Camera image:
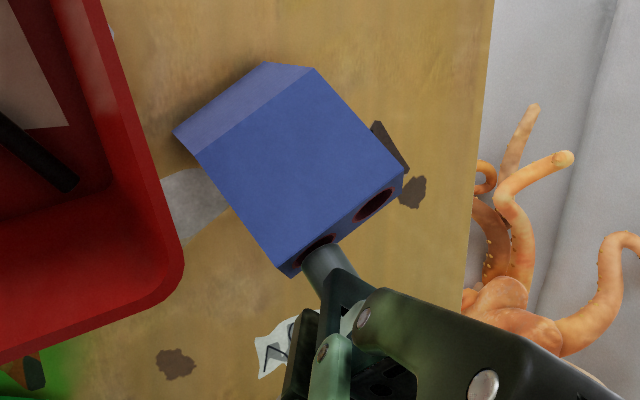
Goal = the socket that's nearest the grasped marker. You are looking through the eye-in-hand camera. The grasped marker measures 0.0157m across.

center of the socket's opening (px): [314, 250]
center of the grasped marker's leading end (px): [318, 254]
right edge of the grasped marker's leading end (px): [336, 241]
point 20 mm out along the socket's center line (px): [348, 295]
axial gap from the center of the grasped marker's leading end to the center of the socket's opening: 2 mm
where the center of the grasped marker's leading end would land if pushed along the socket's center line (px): [315, 250]
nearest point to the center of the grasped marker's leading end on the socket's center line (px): [317, 254]
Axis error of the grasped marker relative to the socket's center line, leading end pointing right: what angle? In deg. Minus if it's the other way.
5
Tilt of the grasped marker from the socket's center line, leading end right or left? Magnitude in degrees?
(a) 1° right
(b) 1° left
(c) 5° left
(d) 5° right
d
